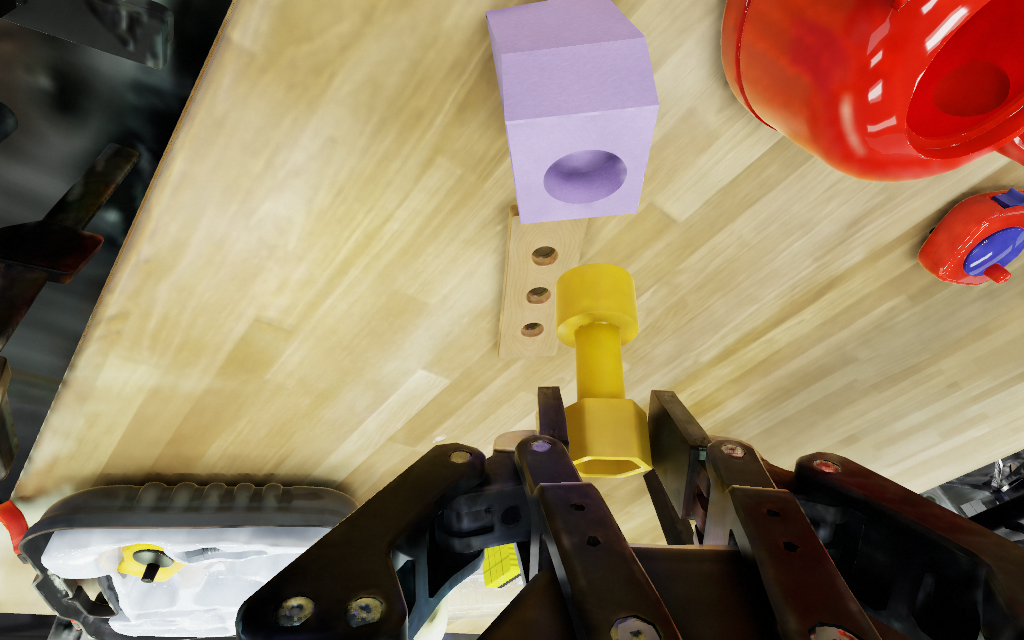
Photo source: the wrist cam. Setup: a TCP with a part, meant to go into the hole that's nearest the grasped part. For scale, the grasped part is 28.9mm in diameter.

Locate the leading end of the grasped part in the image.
(594, 285)

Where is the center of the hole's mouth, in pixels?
(584, 178)

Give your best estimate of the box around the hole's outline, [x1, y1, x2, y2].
[543, 149, 626, 203]

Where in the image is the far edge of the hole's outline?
(587, 203)

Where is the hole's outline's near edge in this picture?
(581, 150)

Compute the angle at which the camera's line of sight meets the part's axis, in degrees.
57 degrees

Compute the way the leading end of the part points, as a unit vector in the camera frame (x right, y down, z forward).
[0.03, -0.87, 0.49]

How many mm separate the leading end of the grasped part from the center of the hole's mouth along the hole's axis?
35.6 mm

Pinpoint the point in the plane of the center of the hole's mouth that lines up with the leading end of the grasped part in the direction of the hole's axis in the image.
(584, 204)

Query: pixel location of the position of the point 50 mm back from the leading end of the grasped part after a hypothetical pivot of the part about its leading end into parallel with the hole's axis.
(610, 421)

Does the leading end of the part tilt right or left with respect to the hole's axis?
Right

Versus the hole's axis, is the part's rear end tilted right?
No

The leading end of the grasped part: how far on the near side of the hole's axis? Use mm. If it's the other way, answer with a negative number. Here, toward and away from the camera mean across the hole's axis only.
-15.9

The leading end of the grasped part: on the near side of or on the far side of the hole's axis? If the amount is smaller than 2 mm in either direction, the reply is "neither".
Far side

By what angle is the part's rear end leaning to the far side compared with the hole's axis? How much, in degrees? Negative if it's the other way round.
-7

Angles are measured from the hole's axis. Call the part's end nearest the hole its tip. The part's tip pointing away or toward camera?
away

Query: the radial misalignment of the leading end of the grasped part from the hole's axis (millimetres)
15.9 mm
